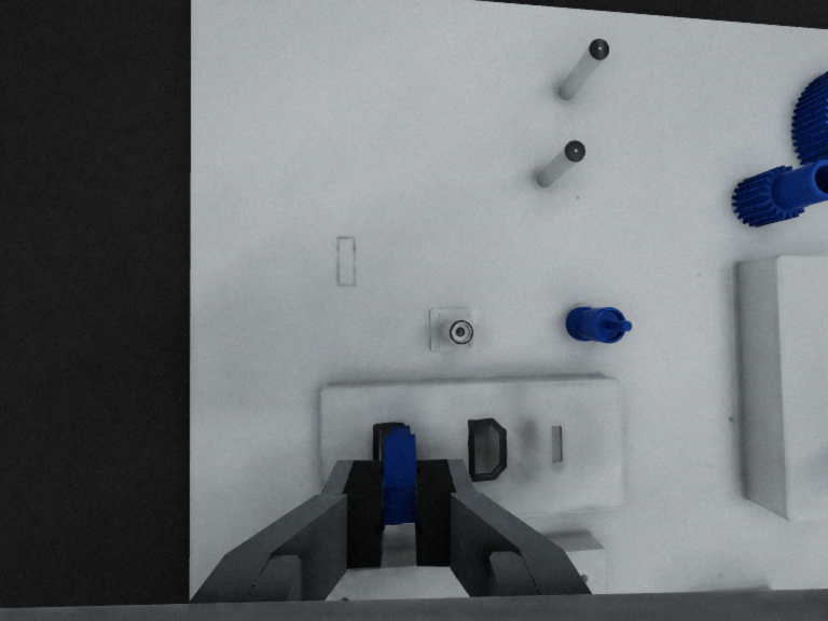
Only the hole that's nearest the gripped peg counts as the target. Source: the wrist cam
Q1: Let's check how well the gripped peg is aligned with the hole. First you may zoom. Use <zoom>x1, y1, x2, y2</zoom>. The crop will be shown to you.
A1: <zoom>350, 400, 480, 530</zoom>
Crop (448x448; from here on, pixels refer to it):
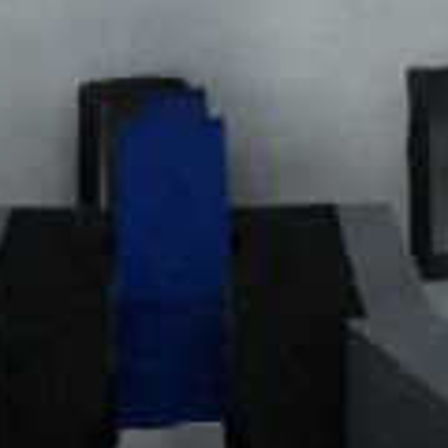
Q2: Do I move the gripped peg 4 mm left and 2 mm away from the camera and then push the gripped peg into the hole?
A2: Not yet. Swing the gripped peg's back end 2° right, pivoting on its leading end. Then make that move, and guide it straight in.
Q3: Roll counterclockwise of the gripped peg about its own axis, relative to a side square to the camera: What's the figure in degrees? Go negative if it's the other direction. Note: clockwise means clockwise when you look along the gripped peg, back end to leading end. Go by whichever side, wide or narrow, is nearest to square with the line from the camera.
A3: 2
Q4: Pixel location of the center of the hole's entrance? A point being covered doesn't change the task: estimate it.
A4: [134, 191]
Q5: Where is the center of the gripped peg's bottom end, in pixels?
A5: [176, 175]
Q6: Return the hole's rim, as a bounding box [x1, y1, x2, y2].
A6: [98, 97, 171, 285]
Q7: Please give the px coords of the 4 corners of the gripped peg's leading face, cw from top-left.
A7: [143, 88], [206, 86], [209, 260], [147, 263]
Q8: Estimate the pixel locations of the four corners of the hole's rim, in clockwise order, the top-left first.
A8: [98, 100], [169, 97], [171, 281], [99, 285]
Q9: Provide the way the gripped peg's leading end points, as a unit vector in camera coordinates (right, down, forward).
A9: [-0.04, 0.00, 1.00]
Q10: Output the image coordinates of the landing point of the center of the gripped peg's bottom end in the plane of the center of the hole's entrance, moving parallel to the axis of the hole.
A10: [176, 168]
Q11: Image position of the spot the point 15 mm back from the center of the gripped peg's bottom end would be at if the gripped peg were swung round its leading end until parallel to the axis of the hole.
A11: [181, 261]
